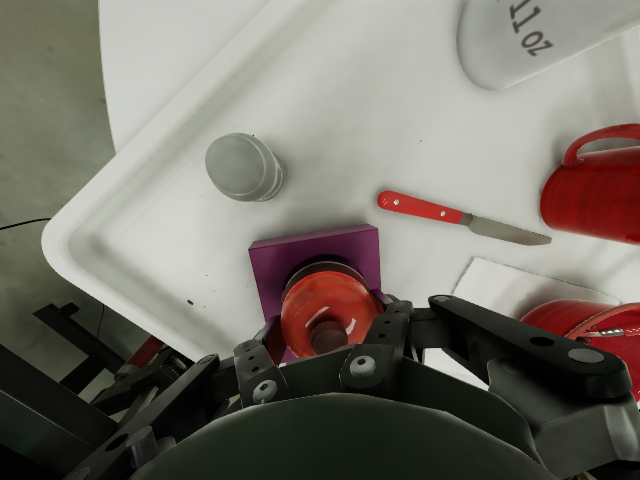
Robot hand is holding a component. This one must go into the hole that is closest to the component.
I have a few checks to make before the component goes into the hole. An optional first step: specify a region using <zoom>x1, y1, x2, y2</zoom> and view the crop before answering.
<zoom>200, 210, 380, 390</zoom>
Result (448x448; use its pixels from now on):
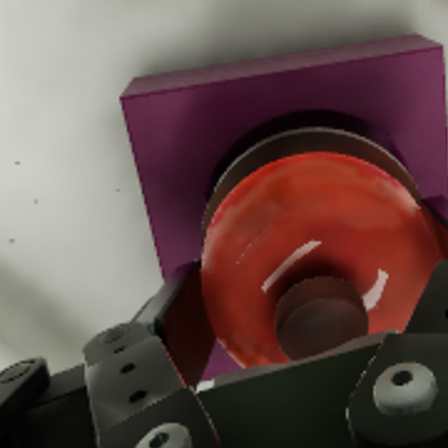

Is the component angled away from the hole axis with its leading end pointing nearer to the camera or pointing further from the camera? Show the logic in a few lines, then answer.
Leading end at (315, 236)
30 mm back along its center line: (320, 288)
If it were straight, that would be at (335, 301)
The difference has a component of 15.5 px nearer to the camera
At about 3.19 px/mm, that's 15.5 / 3.19 = 4.9 mm
Its back end leans asin(4.9 / 30) = 9° that way, so its leading end points further from the camera
Answer: further

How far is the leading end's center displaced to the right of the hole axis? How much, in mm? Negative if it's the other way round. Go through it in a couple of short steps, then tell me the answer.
Leading end at (315, 236), hole at (311, 210)
Gap along the axis ≈ 15.9 mm
Pushed straight in, it lands at (308, 211)
Its miss has a component of 2.8 px to the left
Scale that way ≈ 2.84 px/mm
Offset = 2.8 / 2.84 = 1.0 mm
Answer: -1.0

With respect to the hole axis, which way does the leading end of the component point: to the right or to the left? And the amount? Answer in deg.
right, 5°
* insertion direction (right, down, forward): [-0.13, -0.25, 0.96]
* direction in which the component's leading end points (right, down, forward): [-0.01, -0.12, 0.99]
